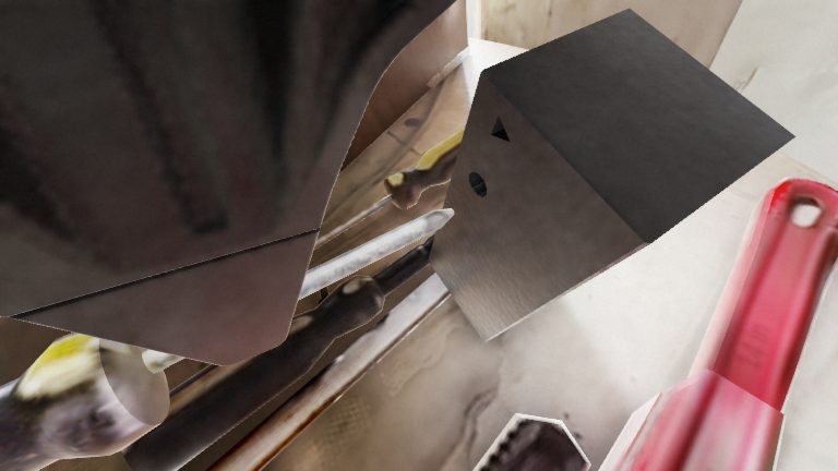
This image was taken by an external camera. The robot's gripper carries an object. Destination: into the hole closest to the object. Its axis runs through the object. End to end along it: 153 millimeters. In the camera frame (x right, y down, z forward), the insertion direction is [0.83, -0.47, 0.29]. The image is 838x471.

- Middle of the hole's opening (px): x=477, y=184
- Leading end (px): x=452, y=211
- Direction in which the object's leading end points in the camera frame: [0.84, -0.41, 0.35]
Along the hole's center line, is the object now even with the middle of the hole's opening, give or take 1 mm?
No
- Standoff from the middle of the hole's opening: 7.2 mm
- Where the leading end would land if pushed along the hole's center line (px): x=476, y=198
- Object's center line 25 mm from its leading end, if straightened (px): x=357, y=264
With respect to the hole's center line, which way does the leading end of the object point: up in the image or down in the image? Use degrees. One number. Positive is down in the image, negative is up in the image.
3.3
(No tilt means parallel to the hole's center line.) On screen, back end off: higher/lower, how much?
Higher, 3.3°
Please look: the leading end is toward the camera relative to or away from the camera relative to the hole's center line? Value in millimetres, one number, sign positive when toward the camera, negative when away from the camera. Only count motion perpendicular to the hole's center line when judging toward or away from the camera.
-3.6
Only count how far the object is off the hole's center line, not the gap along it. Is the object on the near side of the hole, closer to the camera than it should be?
No
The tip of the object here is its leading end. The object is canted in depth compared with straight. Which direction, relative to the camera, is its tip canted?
Away from the camera
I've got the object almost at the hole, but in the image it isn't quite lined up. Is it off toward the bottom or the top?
bottom
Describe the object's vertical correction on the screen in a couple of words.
Move it up
